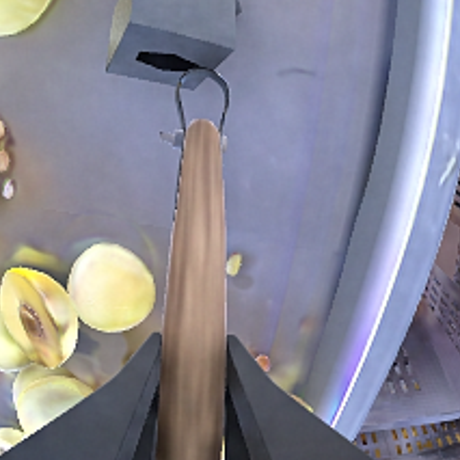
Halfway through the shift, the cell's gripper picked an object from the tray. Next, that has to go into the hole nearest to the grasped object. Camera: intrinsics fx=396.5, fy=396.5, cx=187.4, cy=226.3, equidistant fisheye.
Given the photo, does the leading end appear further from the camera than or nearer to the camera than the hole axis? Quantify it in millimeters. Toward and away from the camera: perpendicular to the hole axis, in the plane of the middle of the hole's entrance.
Nearer, 0.4 mm
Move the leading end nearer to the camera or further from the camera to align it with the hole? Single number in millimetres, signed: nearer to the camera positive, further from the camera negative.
-0.4
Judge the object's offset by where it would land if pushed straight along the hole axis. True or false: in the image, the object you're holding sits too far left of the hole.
False
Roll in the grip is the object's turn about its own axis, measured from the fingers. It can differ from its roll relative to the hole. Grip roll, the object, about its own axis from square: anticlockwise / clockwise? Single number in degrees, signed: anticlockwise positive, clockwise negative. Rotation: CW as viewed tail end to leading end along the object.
-9
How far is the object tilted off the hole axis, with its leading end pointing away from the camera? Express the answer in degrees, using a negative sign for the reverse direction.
8
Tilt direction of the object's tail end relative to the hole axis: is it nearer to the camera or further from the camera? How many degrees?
Nearer, 8 degrees
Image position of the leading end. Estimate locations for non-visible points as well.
(203, 70)
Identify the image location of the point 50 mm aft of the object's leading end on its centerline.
(199, 198)
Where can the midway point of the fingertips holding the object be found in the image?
(193, 348)
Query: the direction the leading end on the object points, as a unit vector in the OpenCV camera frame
[0.04, -0.96, 0.27]
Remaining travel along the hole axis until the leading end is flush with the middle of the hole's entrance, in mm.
3.2 mm
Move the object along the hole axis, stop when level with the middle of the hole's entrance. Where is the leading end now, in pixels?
(203, 63)
